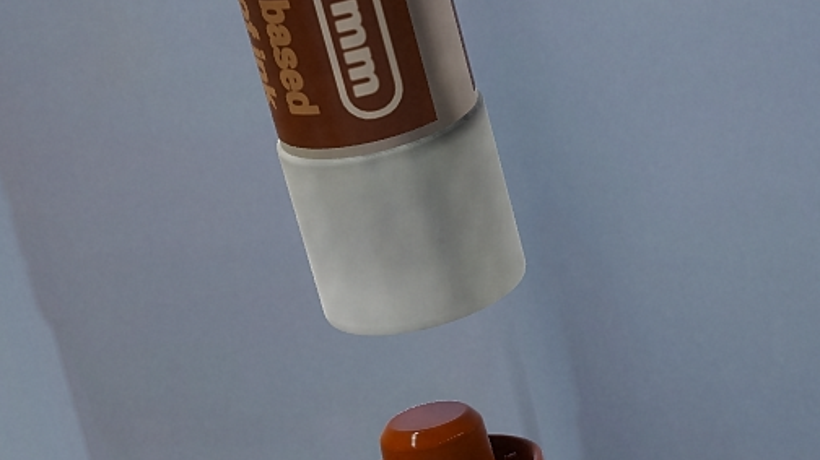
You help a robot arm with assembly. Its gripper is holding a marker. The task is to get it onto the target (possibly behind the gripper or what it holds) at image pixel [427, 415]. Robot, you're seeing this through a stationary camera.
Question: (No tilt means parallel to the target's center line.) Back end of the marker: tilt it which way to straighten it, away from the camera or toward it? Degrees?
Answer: Away from the camera, 5.0°
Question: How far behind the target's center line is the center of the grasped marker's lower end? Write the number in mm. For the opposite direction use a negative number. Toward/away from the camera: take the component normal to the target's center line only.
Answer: 3
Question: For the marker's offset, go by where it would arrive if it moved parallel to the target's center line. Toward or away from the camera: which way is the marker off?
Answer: Away from the camera
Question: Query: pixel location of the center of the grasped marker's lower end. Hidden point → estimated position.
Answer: (426, 291)
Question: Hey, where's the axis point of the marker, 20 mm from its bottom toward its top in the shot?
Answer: (367, 76)
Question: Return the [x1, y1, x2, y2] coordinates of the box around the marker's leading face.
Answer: [326, 247, 526, 337]
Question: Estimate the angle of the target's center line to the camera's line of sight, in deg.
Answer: 71.4°
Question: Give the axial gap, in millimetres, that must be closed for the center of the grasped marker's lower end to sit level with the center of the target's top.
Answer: 10 mm
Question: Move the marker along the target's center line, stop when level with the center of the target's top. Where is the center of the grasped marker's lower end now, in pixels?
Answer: (452, 399)
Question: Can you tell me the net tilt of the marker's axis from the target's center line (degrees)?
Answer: 5.2°
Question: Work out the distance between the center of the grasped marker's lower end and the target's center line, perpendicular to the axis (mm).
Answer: 4 mm
